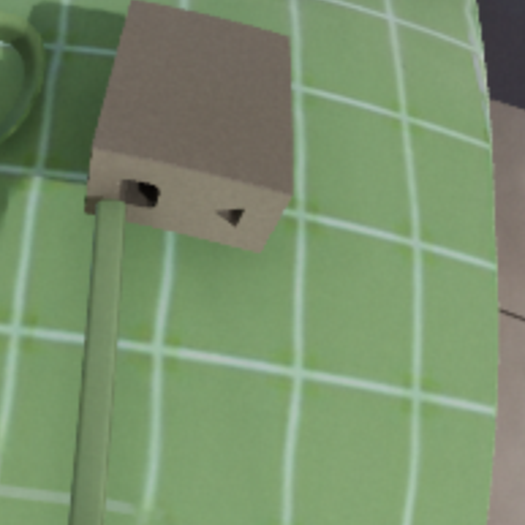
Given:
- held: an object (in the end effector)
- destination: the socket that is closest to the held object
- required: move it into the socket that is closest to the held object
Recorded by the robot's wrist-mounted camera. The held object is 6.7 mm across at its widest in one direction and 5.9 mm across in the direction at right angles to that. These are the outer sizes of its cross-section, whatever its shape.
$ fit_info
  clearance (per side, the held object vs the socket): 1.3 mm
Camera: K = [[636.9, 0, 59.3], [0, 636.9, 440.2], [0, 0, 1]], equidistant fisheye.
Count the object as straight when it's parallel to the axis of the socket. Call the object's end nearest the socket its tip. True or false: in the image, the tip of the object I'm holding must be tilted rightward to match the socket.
True

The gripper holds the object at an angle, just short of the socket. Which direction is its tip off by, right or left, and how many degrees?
Left, 6 degrees

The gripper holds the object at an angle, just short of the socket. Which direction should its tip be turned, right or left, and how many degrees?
Right, 6 degrees

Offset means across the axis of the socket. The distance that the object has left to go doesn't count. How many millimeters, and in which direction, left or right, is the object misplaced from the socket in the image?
5.1 mm, left

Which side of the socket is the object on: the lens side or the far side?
the far side

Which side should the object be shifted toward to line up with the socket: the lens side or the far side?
the lens side

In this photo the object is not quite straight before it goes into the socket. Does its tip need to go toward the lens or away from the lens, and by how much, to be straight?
Toward the lens, 4°

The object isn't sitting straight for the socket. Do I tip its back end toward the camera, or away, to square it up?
Away
